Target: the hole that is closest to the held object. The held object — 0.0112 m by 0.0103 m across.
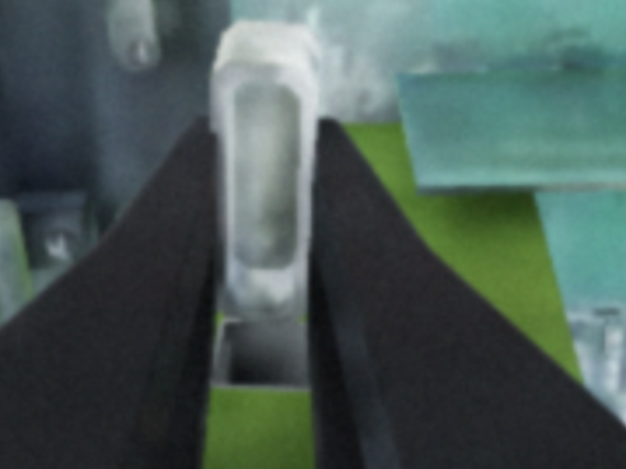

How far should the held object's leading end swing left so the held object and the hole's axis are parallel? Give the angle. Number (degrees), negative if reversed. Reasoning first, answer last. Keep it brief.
Leading end at (262, 291)
30 mm back along its center line: (267, 86)
If it were straight, that would be at (250, 73)
The difference has a component of 16.6 px right
At about 8.95 px/mm, that's 16.6 / 8.95 = 1.9 mm
Its rear end leans asin(1.9 / 30) = 4° that way, so its leading end points left
Answer: -4

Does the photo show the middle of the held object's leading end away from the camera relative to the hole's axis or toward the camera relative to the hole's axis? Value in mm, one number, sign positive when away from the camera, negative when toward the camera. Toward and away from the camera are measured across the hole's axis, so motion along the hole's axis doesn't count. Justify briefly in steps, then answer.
Leading end at (262, 291), hole at (265, 353)
Gap along the axis ≈ 12.1 mm
Pushed straight in, it lands at (267, 368)
Its miss has a component of 14.8 px toward the camera
Scale that way ≈ 5.5 px/mm
Offset = 14.8 / 5.5 = 2.7 mm
Answer: -2.7

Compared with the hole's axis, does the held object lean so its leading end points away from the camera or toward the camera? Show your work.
If it were straight, the held object would be seen about 52° from end-on
It's seen about 46° from end-on
Its rear end leans 52 - 46 = 6° toward the camera, so its leading end points away from the camera
Answer: Away
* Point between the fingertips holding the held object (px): (264, 156)
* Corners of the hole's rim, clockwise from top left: (224, 321), (315, 324), (310, 387), (211, 383)
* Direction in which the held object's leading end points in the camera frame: [-0.02, 0.89, 0.46]
